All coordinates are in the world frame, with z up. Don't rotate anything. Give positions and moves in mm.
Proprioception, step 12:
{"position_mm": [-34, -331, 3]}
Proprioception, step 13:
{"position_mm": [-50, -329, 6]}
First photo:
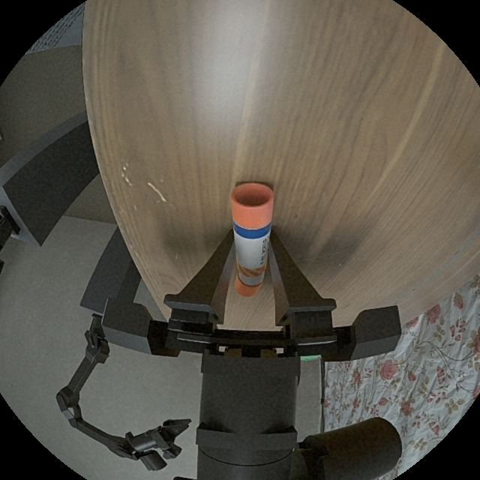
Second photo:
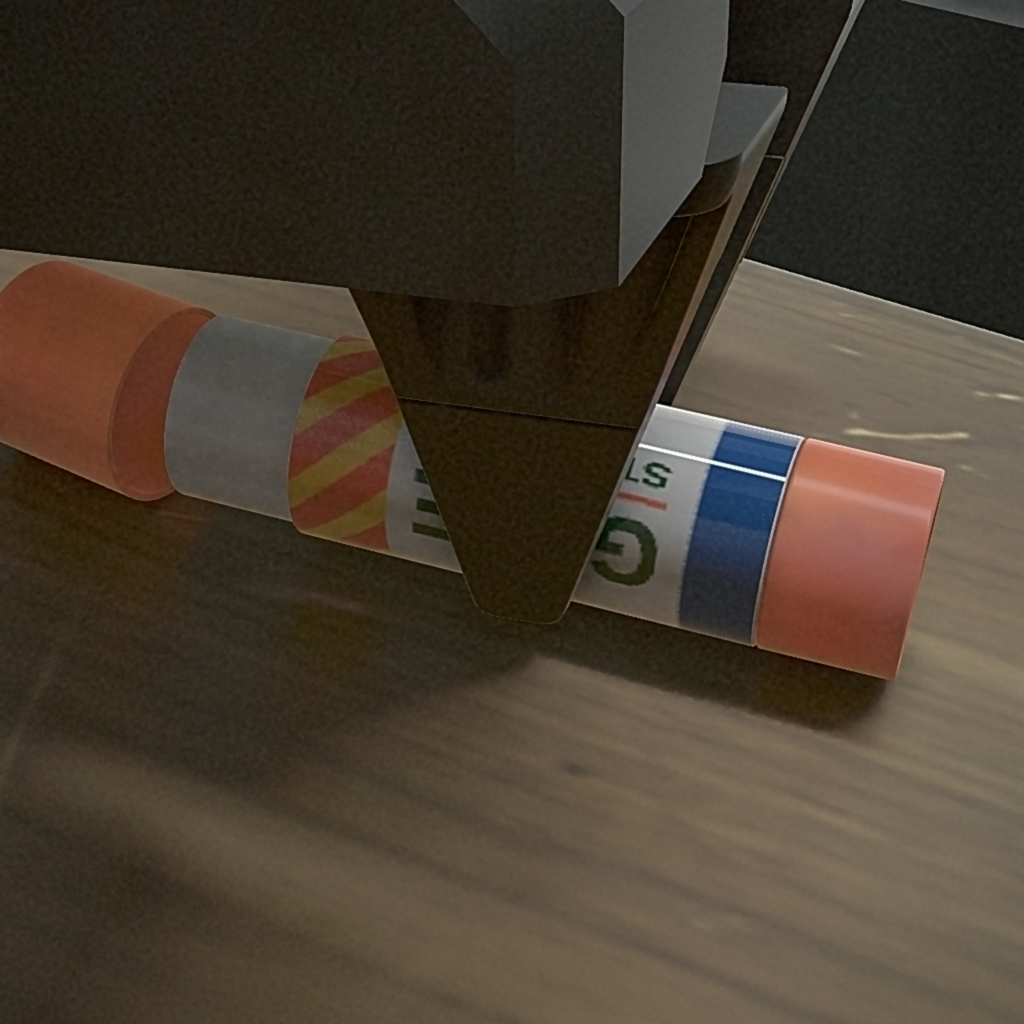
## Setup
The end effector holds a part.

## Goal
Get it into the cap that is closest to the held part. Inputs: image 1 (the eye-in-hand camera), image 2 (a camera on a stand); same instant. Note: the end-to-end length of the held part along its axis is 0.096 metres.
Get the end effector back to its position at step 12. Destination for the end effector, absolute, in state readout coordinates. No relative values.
[-34, -331, 3]
